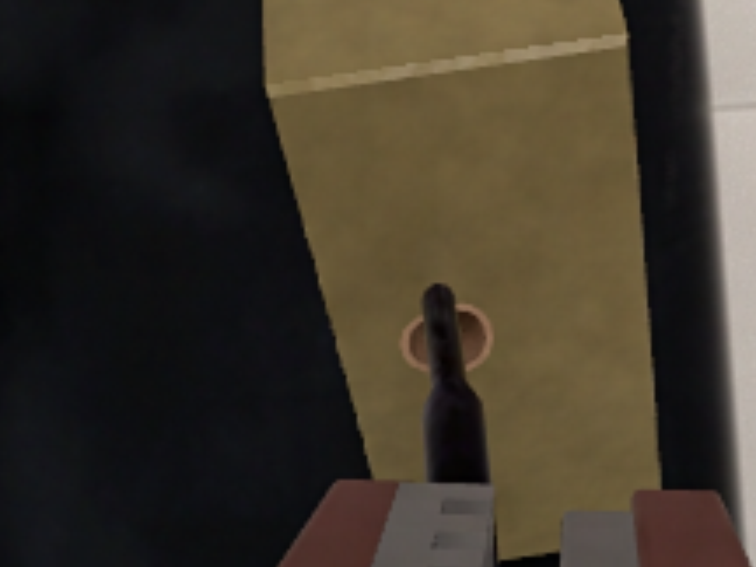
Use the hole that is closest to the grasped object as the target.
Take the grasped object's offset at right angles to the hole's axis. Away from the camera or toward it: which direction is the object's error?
Toward the camera.
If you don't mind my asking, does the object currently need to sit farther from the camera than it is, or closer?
farther
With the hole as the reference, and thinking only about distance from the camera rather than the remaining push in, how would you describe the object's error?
Closer to the camera than the target
